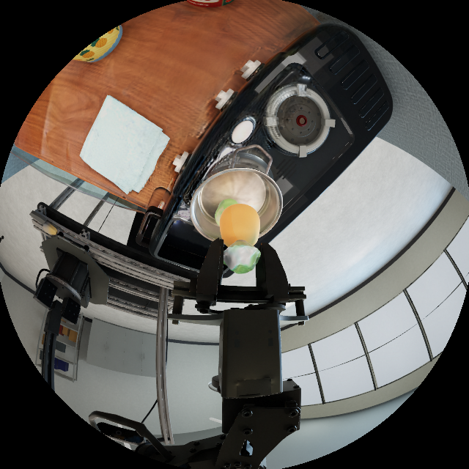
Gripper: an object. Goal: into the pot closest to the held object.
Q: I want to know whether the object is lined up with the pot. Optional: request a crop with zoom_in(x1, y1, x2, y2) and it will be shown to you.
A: zoom_in(170, 150, 330, 310)
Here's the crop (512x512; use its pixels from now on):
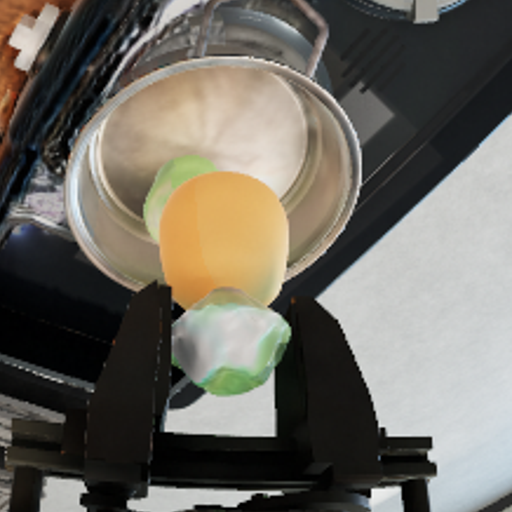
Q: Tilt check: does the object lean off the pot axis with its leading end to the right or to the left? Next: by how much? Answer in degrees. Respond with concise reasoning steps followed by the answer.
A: Leading end at (223, 214)
50 mm back along its center line: (226, 350)
If it were straight, that would be at (254, 339)
The difference has a component of 29.3 px to the left
At about 4.02 px/mm, that's 29.3 / 4.02 = 7.3 mm
Its tail end leans asin(7.3 / 50) = 8° that way, so its leading end points to the right
So: 8 degrees right
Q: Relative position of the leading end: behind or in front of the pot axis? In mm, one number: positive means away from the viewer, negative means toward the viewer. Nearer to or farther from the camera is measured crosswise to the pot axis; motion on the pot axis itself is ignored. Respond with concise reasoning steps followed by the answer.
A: Leading end at (223, 214), pot at (218, 199)
Gap along the axis ≈ 9.4 mm
Pushed straight in, it lands at (218, 196)
Its miss has a component of 2.4 px toward the viewer
Scale that way ≈ 2.43 px/mm
Offset = 2.4 / 2.43 = 1.0 mm
So: -1.0
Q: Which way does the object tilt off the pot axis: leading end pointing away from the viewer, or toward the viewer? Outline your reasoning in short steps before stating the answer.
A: If it were straight, the object would be seen about 39° from end-on
It's seen about 43° from end-on
Its tail end leans 43 - 39 = 4° away from the viewer, so its leading end points toward the viewer
So: Toward
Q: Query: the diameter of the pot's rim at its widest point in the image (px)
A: 286
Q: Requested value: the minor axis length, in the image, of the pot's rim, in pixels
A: 231
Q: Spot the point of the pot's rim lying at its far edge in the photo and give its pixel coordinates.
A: (241, 294)
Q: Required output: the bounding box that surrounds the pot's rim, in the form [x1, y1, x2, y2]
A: [73, 63, 355, 298]
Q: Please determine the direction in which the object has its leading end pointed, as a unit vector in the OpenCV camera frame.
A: [0.00, -0.75, 0.66]
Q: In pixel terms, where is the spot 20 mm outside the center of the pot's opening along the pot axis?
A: (228, 238)
